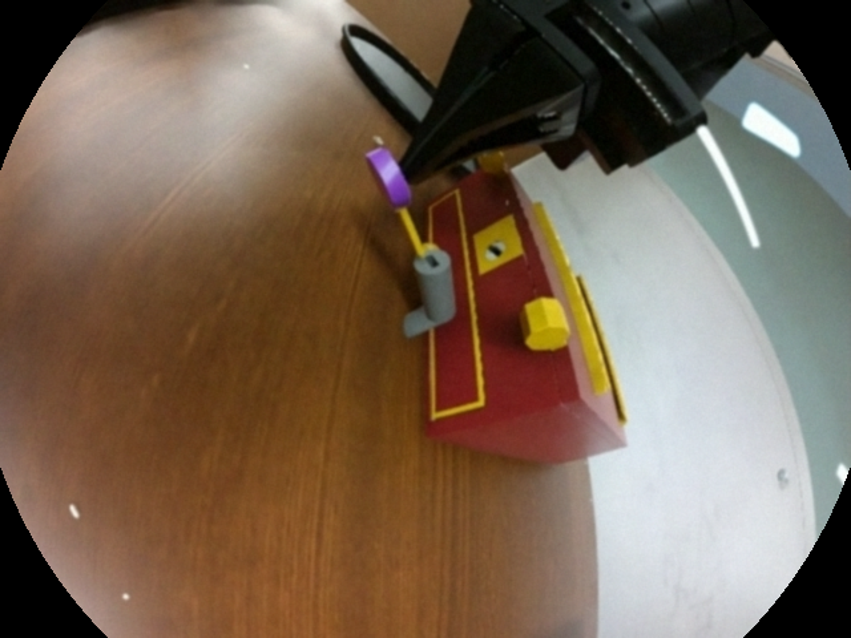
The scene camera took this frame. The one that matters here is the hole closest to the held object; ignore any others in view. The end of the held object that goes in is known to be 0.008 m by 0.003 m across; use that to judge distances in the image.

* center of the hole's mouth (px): [431, 261]
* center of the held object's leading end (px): [421, 255]
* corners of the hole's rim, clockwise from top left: [423, 257], [431, 254], [440, 265], [432, 268]
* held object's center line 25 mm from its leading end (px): [401, 210]
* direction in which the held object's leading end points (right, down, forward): [0.33, 0.67, 0.66]
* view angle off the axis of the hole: 48 degrees
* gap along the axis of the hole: 0.19 cm
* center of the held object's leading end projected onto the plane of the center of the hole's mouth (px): [421, 258]
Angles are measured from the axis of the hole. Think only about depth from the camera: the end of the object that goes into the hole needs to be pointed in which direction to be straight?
Away from the camera
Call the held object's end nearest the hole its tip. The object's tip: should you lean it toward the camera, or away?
away
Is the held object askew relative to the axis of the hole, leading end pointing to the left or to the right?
right
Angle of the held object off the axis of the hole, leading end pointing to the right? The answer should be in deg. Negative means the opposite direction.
+10
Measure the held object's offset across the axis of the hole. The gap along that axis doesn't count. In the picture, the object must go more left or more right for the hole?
More right
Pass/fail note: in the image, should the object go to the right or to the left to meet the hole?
To the right
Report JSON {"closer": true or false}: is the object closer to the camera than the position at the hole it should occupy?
{"closer": false}
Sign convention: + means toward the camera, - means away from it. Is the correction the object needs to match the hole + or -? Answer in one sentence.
The correction is +.
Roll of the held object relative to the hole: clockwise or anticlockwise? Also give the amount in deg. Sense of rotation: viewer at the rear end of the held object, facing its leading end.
Hard to tell from this view: probably between 7 degrees clockwise and 20 degrees anticlockwise. I'd look again from closer, or from another side.
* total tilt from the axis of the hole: 14 degrees
